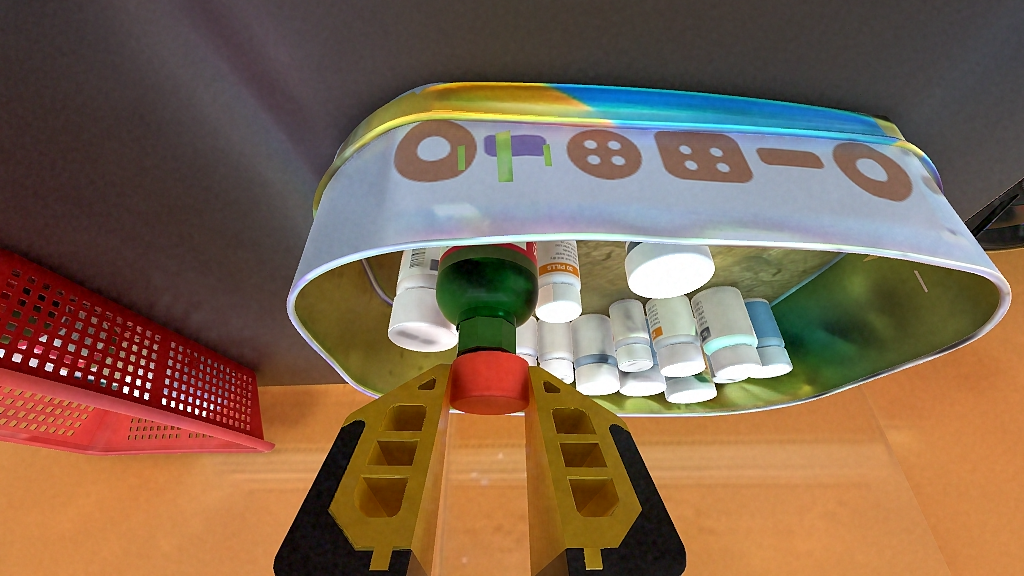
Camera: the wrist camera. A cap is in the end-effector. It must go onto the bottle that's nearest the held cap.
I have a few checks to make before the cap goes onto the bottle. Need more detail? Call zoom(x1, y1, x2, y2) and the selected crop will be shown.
zoom(410, 320, 540, 450)
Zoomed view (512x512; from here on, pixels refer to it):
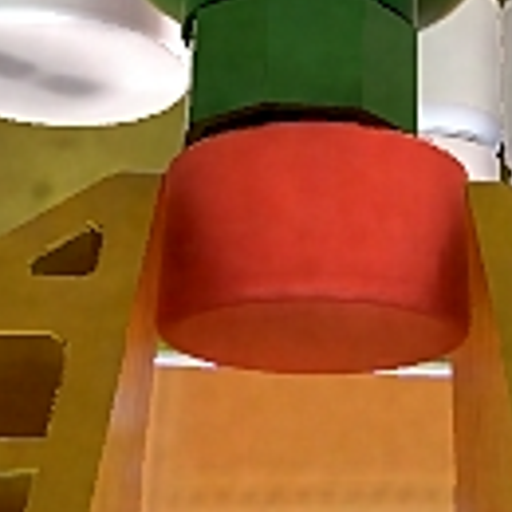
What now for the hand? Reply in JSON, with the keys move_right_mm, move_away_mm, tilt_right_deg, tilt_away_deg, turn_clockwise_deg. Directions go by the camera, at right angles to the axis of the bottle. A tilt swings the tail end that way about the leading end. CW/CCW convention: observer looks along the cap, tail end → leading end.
{"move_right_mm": -1.8, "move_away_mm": -0.1, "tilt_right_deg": 0, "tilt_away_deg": 0, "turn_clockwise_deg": 0}
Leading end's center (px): (318, 176)
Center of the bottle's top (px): (299, 148)
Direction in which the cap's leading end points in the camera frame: [0.00, -0.85, 0.52]
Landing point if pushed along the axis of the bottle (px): (319, 149)
